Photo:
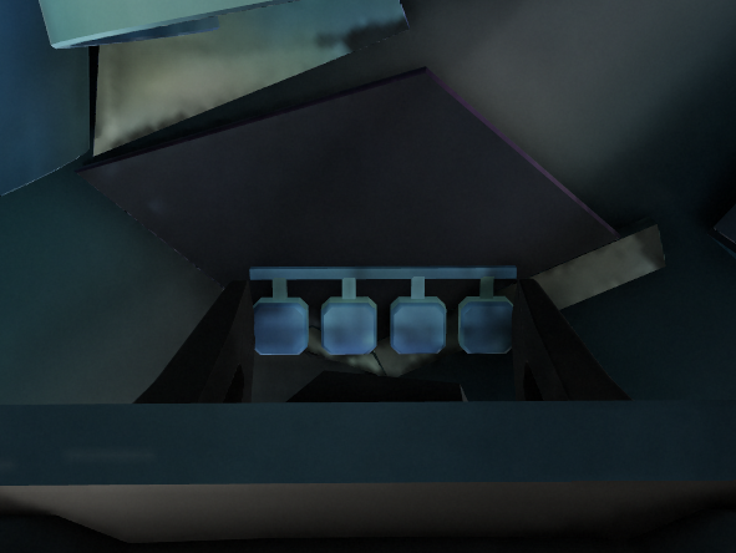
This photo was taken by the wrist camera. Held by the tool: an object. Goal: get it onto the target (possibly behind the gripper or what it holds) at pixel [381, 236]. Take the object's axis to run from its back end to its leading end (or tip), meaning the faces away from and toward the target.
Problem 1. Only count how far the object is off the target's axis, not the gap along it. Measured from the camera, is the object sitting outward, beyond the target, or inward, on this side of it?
Outward
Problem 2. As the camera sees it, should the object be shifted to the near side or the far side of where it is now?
the near side
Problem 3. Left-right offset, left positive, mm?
-1 mm
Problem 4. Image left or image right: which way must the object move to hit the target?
Image left
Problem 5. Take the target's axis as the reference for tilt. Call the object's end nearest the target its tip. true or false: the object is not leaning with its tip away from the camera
false
